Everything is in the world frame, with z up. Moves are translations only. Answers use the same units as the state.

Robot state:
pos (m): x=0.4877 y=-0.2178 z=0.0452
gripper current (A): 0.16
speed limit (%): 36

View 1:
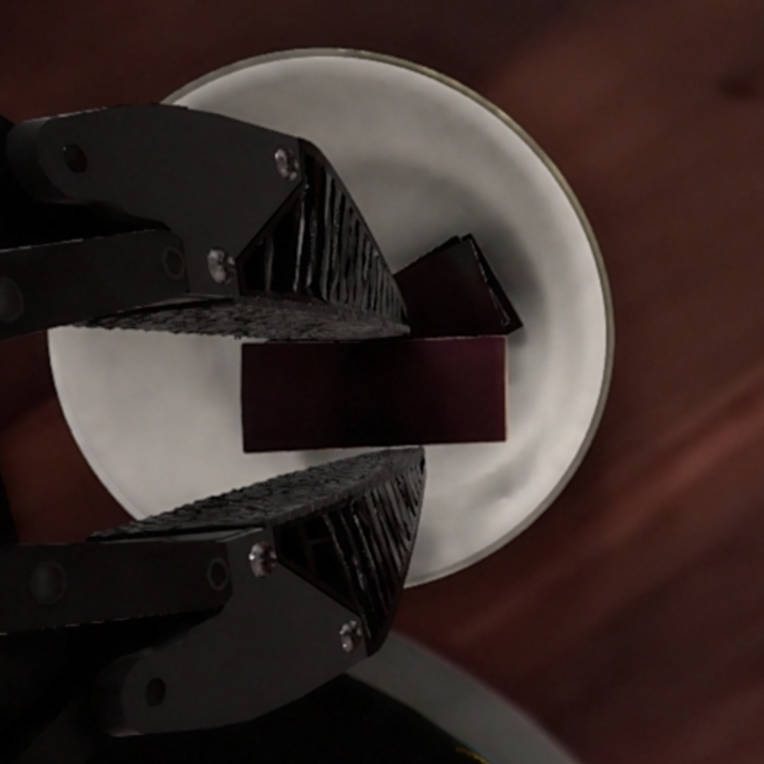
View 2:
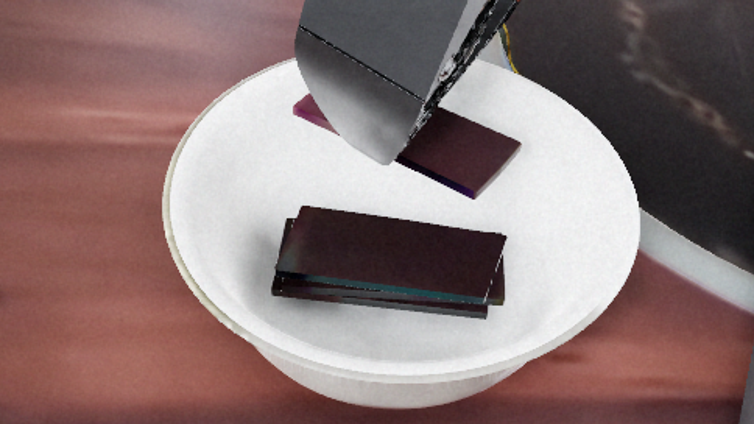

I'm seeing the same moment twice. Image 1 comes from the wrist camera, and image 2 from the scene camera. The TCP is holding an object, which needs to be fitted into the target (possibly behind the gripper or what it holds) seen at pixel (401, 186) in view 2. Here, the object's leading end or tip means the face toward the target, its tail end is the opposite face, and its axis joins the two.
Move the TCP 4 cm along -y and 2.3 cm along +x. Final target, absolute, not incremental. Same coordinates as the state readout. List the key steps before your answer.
Now at x=0.4877 y=-0.2178 z=0.0452
Move by x=0.0230 y=-0.0400 z=0.0000
x: 0.4877 + 0.0230 = 0.5107
y: -0.2178 - 0.0400 = -0.2578
z: 0.0452 + 0.0000 = 0.0452
Answer: x=0.5107 y=-0.2578 z=0.0452
